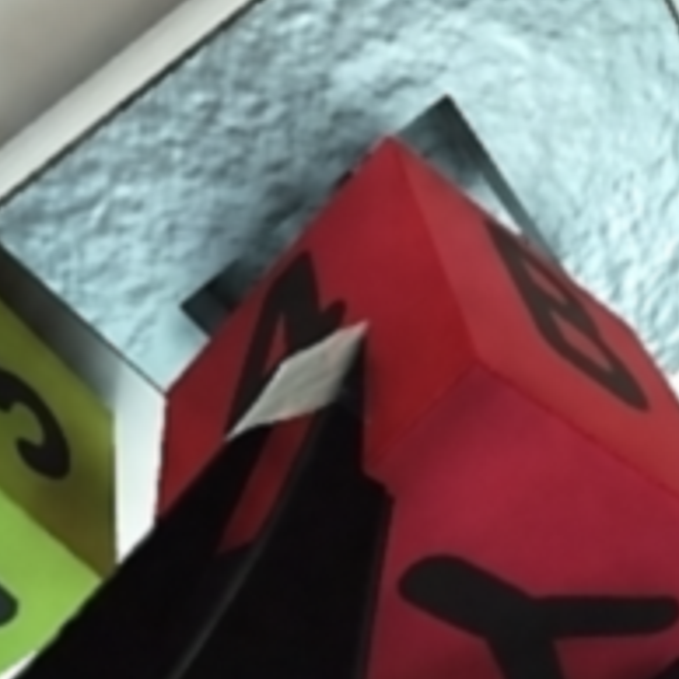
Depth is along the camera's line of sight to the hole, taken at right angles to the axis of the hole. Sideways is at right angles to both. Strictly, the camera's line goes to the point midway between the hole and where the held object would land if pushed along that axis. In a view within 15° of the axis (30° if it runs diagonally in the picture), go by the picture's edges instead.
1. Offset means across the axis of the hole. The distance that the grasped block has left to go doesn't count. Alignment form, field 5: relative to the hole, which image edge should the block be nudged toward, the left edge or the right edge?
Right edge

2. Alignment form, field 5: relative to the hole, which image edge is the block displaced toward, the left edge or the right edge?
Left edge

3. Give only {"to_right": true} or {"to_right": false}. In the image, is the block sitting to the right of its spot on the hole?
{"to_right": false}

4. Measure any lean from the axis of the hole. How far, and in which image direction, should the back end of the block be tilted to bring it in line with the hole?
8.5° to the right

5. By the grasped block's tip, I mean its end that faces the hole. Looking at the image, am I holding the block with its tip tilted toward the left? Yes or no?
No

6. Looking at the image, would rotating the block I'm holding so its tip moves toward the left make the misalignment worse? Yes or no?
No

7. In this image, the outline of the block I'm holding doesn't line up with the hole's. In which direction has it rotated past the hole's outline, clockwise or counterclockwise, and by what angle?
Counterclockwise, 14.7°.

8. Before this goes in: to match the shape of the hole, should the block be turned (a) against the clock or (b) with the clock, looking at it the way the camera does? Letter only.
b

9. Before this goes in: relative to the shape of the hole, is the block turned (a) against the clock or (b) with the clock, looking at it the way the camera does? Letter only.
a

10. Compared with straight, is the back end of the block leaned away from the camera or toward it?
Away from the camera

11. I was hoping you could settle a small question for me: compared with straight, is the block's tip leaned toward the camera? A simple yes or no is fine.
Yes

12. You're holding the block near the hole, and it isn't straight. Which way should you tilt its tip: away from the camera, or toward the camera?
away
